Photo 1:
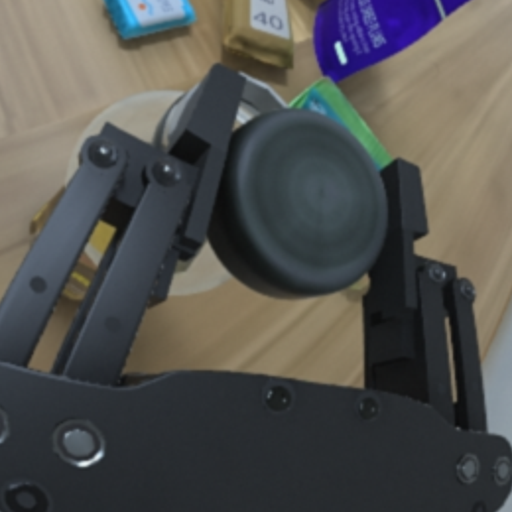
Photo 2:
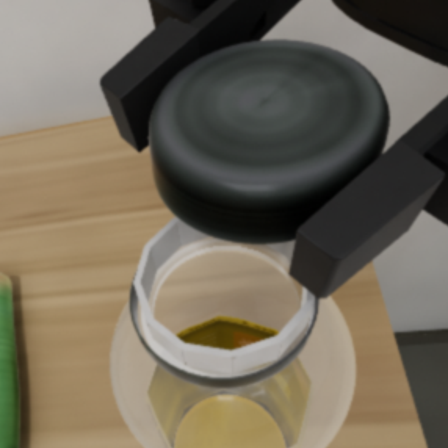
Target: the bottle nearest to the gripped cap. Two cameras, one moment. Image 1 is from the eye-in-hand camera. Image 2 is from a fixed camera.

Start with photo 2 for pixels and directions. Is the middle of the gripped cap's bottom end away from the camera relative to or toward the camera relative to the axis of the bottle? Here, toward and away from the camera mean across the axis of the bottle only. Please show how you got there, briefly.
Photo 2: leading end at (257, 160), bottle at (222, 272)
Photo 1: leading end at (286, 208), bottle at (246, 133)
Let g be the gap along the axis, d the offset away from photo 2's camera, and s the offset to the right in photo 2
s ≈ 6.1 mm
In photo 2 it looks 21.8 mm out along the axis: 0.53 g + 0.84 d - 0.06 s = 21.8
In photo 1 it looks -3.2 mm out along the axis: 0.63 g - 0.19 d - 0.76 s = -3.2
Solving: g = 8.6 mm, d = 21.0 mm
So: away
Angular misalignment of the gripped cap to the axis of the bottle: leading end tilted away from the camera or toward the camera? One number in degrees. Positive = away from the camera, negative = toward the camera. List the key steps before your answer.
Leading end at (257, 160)
10 mm back along its center line: (262, 116)
If it were straight, that would be at (260, 116)
The difference has a component of 0.3 px away from the camera
At about 3.88 px/mm, that's 0.3 / 3.88 = 0.1 mm
Its rear end leans asin(0.1 / 10) = 1° that way, so its leading end points toward the camera
So: -1
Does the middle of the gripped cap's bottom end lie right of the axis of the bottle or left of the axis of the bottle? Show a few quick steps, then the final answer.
Leading end at (257, 160), bottle at (222, 272)
Gap along the axis ≈ 8.7 mm
Pushed straight on, it lands at (255, 191)
Its miss has a component of 30.5 px right
Scale that way ≈ 4.99 px/mm
Offset = 30.5 / 4.99 = 6.1 mm
So: right
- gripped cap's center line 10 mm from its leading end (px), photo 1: (313, 197)
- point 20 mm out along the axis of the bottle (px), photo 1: (293, 99)
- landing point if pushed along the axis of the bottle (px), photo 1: (265, 217)
